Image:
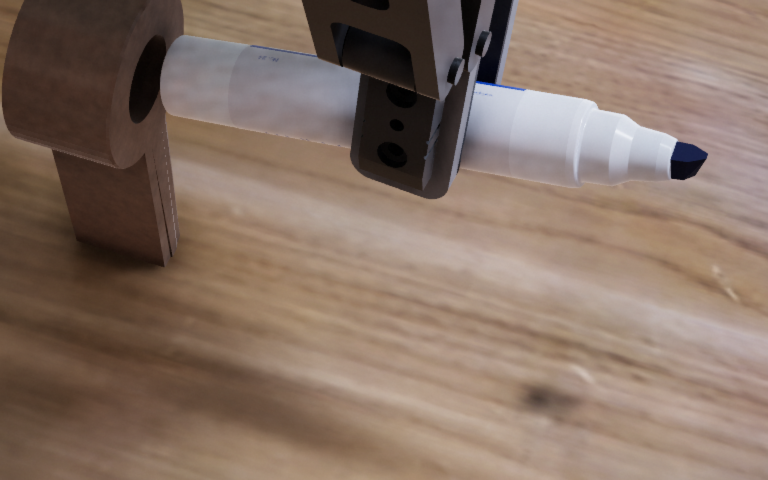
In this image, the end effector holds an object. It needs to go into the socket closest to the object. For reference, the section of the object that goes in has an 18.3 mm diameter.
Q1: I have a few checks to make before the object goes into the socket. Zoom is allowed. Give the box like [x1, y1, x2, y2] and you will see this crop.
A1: [70, 0, 370, 300]
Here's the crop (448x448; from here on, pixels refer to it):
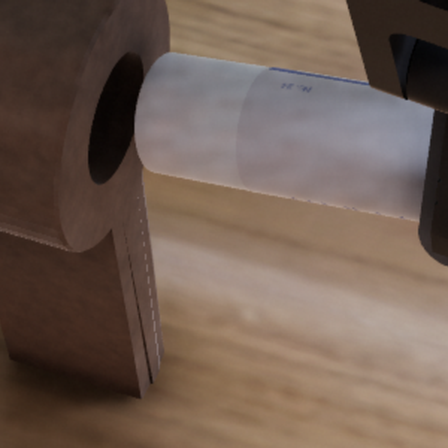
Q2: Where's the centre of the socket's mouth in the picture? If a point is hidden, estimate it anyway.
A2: (116, 118)
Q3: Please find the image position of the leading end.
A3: (162, 112)
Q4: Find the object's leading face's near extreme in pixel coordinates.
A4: (135, 105)
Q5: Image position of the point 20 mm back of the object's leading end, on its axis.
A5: (283, 133)
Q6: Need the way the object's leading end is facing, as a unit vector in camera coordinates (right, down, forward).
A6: [-0.93, -0.18, 0.33]
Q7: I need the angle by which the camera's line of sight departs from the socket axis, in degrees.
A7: 72
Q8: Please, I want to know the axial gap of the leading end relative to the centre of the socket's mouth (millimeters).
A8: 6
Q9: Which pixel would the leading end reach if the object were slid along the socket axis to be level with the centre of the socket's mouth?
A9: (126, 102)
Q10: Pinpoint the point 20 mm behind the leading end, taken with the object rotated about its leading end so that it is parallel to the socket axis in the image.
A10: (288, 148)
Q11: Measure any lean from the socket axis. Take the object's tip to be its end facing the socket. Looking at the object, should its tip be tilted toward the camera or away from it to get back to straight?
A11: toward
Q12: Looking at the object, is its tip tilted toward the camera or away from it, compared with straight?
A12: away
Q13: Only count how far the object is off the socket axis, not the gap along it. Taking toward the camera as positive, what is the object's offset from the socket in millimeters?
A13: -3 mm
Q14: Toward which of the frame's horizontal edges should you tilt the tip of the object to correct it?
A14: Toward the top edge
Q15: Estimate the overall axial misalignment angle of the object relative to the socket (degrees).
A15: 11
